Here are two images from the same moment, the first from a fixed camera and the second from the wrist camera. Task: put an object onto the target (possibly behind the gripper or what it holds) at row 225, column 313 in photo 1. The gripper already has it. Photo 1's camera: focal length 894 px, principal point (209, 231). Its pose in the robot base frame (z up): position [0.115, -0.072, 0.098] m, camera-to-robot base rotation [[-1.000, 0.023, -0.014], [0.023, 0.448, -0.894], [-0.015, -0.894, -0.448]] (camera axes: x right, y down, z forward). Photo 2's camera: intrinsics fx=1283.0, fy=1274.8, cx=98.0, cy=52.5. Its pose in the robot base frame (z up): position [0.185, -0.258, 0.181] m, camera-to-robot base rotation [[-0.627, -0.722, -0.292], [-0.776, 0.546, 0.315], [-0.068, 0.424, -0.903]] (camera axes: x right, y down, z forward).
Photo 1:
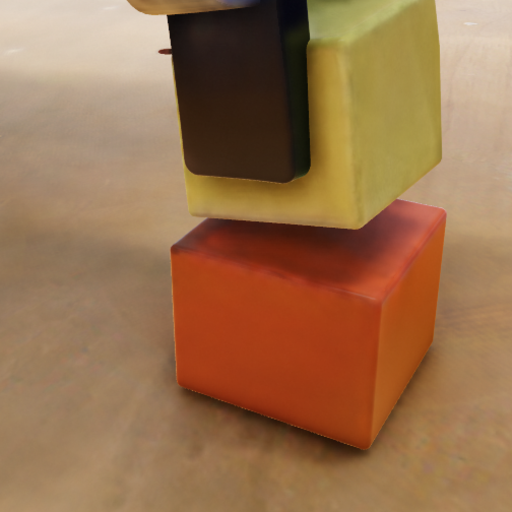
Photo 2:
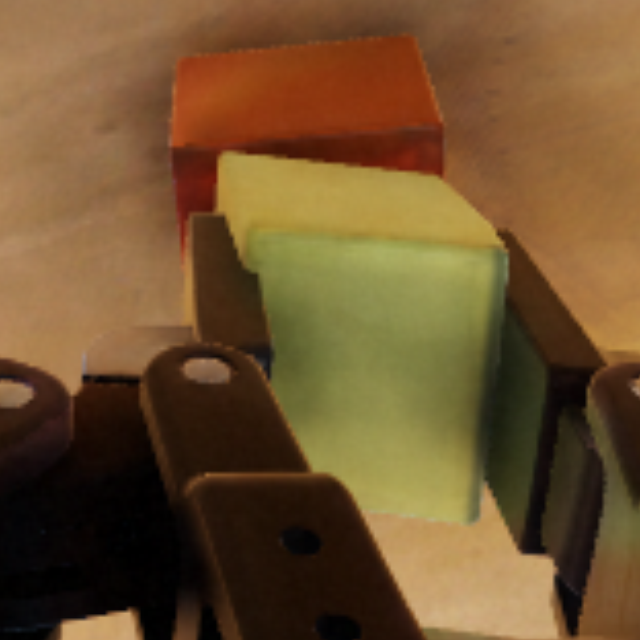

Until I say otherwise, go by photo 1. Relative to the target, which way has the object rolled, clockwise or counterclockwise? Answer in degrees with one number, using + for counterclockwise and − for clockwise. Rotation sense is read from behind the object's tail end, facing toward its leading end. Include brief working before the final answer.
Across its leading end, its midline runs from (238, 186) to (407, 194)
Matched to the target, that would run from (230, 192) to (414, 188)
So it's rolled about 9° clockwise
Final answer: -9
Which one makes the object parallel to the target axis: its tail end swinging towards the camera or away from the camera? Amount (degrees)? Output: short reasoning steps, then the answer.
Leading end at (316, 190)
10 mm back along its center line: (306, 134)
If it were straight, that would be at (319, 134)
The difference has a component of 1.6 px away from the camera
At about 2.13 px/mm, that's 1.6 / 2.13 = 0.8 mm
Its tail end leans asin(0.8 / 10) = 5° that way, so its leading end points towards the camera
Final answer: 5° towards
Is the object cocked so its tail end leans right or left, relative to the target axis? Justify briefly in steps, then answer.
Leading end at (316, 190)
10 mm back along its center line: (306, 134)
If it were straight, that would be at (319, 134)
The difference has a component of 12.9 px left
At about 6.12 px/mm, that's 12.9 / 6.12 = 2.1 mm
Its tail end leans asin(2.1 / 10) = 12° that way, so its leading end points right
Final answer: left
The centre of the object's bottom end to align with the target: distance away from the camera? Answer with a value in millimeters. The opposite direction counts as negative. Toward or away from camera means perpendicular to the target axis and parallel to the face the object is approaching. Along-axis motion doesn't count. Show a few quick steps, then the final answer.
Photo 1: leading end at (316, 190), target at (313, 225)
Photo 2: leading end at (321, 277), target at (313, 250)
Let g be the gap along the axis, d the offset away from photo 1's camera, and s the offset to the right in photo 1
s ≈ 0.3 mm
In photo 1 it looks 5.9 mm out along the axis: 0.9 g + 0.44 d = 5.9
In photo 2 it looks 0.5 mm across the axis (right is positive): 0.94 d + 0.33 s = 0.5
Solving: g = 6.3 mm, d = 0.4 mm
Final answer: -0.4
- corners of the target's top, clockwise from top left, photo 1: (164, 246), (264, 169), (451, 206), (379, 301)
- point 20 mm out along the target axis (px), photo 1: (318, 114)
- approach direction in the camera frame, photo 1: [0.01, 0.89, 0.45]
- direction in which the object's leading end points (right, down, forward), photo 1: [0.21, 0.91, 0.35]
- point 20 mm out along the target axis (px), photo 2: (326, 339)
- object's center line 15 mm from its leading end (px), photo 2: (328, 323)
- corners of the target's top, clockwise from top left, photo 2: (163, 146), (446, 120), (454, 347), (194, 365)
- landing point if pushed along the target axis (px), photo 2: (317, 250)
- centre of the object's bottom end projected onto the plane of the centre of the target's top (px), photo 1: (315, 224)
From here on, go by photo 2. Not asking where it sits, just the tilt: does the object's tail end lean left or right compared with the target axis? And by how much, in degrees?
0°
